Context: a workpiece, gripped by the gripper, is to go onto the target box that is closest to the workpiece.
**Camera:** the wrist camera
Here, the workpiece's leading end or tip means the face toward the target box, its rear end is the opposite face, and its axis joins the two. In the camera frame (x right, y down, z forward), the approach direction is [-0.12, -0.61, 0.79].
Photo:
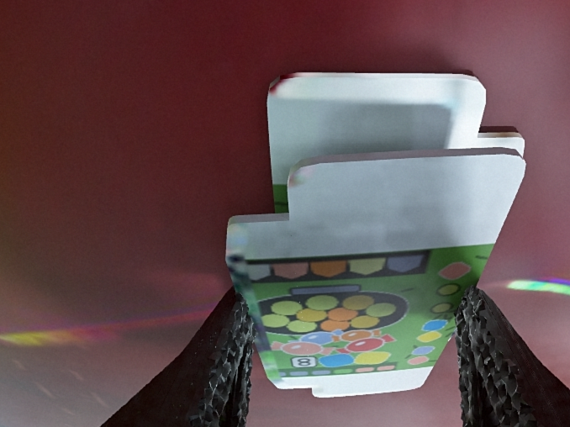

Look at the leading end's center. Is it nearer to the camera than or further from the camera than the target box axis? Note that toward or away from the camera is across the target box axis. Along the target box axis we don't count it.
Further
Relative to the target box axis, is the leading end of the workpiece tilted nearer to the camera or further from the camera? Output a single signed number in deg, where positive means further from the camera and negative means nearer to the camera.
-4
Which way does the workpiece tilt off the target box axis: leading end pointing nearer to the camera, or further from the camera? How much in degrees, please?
4° nearer
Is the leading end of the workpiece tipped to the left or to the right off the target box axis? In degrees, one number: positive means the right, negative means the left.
+1
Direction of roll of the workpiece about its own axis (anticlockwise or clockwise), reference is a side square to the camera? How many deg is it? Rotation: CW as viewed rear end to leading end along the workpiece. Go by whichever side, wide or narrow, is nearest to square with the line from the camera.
6° clockwise
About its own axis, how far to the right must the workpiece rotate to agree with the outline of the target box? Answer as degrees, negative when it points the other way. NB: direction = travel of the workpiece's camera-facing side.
+1
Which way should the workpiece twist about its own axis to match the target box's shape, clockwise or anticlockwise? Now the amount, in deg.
1° clockwise
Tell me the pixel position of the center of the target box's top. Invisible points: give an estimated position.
[386, 280]
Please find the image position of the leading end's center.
[357, 325]
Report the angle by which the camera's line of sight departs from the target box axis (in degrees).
55
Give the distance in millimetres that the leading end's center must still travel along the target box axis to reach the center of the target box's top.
10.5 mm
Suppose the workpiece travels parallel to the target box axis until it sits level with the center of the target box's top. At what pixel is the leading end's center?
[353, 295]
